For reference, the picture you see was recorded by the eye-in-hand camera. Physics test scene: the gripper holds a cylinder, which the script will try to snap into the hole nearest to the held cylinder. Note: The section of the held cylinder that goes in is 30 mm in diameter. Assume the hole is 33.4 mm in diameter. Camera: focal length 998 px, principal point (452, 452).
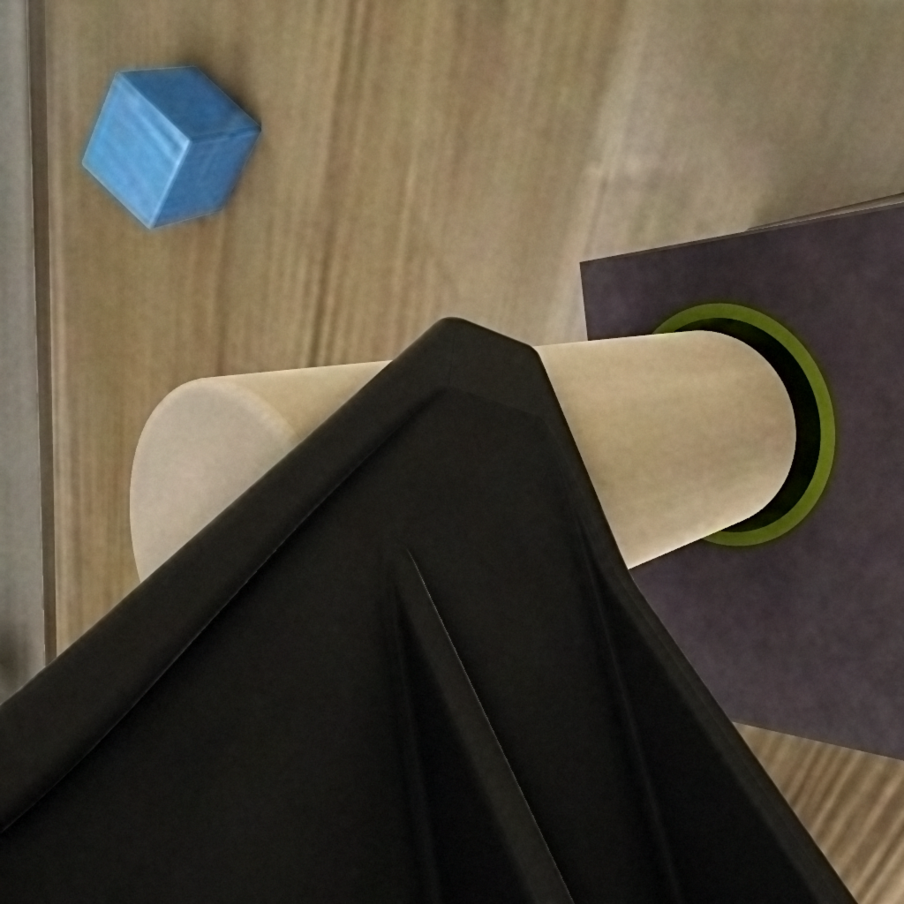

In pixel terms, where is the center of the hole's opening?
(719, 426)

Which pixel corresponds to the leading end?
(703, 428)

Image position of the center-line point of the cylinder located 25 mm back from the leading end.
(615, 452)

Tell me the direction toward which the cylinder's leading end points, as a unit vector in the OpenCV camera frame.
[0.66, -0.14, 0.74]

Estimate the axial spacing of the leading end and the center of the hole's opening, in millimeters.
4.1 mm

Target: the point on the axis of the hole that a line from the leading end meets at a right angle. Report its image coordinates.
(704, 430)

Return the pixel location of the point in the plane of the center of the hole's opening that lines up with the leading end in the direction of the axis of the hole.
(718, 424)

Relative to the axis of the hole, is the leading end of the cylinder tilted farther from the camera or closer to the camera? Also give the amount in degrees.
Farther, 6 deg

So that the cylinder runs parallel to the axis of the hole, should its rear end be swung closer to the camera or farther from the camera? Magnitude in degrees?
Farther, 6 deg

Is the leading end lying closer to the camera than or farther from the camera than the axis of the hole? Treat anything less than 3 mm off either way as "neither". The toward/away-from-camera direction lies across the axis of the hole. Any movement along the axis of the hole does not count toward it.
neither
